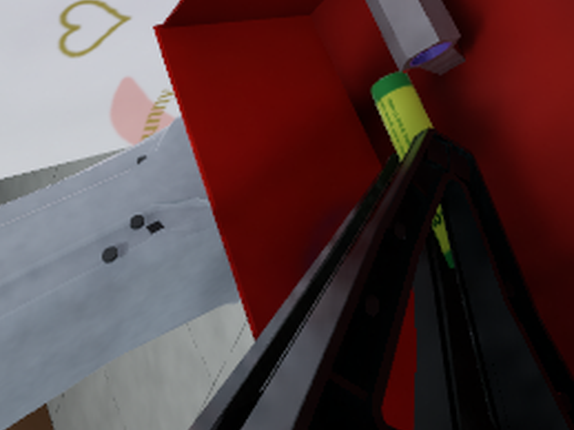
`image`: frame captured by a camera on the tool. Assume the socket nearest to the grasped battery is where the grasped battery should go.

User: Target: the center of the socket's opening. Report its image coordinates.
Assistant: (430, 54)

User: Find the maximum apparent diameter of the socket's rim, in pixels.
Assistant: 42

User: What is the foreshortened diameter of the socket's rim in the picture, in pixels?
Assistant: 9

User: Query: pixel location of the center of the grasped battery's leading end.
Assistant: (386, 77)

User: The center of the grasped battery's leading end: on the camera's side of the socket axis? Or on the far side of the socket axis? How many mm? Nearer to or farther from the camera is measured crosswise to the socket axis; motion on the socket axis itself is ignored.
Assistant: Can't tell exactly from this view: probably between 10.0 mm to the camera's side and 2.0 mm to the far side. A closer look or another angle would help.

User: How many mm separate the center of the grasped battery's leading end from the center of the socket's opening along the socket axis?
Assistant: 1.8 mm

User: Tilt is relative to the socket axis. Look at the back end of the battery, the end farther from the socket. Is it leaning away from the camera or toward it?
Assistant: Toward it

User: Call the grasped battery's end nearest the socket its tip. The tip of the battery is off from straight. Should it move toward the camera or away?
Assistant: toward

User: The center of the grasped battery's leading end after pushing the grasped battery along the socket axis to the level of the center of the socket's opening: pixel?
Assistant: (383, 71)

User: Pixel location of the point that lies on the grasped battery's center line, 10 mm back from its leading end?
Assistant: (403, 114)

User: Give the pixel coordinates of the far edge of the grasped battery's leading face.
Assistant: (390, 83)
